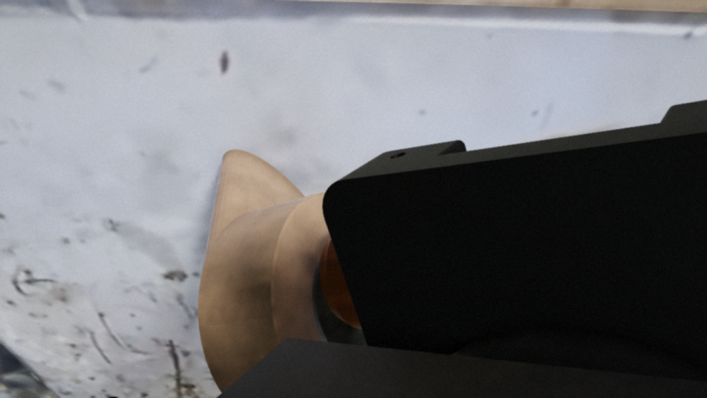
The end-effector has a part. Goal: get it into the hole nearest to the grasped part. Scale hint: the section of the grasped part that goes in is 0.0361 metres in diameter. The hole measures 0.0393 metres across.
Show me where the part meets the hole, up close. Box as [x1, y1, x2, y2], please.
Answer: [180, 90, 450, 360]
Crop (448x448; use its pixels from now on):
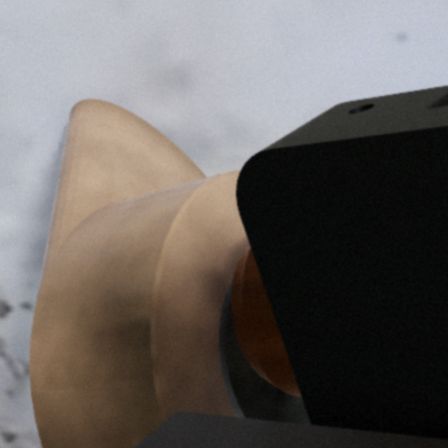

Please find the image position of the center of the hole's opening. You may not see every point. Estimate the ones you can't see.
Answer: [277, 353]

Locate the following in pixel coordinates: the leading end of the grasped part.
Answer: [274, 310]

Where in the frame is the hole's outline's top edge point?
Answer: [264, 267]

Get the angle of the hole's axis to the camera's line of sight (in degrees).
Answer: 57

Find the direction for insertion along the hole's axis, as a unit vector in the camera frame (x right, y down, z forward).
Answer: [-0.83, 0.21, 0.51]

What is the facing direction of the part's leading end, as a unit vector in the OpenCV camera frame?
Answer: [-0.83, 0.19, 0.53]

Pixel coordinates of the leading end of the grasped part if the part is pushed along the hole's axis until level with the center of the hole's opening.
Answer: [240, 316]

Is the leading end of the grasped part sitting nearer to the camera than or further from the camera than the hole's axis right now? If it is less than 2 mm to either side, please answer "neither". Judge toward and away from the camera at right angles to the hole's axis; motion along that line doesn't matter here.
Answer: Nearer

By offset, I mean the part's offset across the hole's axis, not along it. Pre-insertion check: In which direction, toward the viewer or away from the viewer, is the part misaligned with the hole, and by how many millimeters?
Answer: Toward the viewer, 12.3 mm

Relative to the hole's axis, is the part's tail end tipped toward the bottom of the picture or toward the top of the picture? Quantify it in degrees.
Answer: 1° down

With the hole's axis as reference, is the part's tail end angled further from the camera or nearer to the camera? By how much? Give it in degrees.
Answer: 1° nearer
